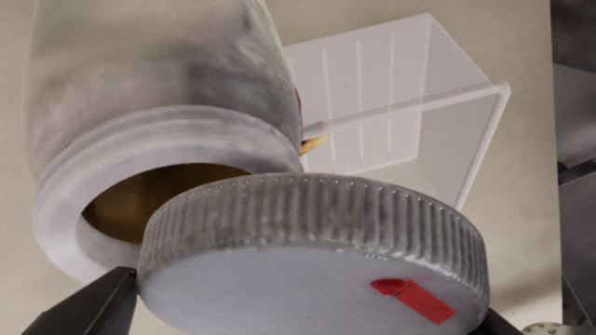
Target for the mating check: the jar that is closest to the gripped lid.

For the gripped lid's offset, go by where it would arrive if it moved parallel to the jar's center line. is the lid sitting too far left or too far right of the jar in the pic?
too far right
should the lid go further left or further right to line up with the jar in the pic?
further left
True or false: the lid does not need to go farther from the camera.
False
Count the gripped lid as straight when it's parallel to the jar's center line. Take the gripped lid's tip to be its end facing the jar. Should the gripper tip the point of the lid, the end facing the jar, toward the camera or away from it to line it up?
Away from it
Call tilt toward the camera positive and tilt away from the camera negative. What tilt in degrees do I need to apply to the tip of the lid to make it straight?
-6°
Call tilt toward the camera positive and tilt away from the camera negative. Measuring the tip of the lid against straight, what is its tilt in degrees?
+6°
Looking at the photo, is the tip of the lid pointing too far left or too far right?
It's pointing too far right.
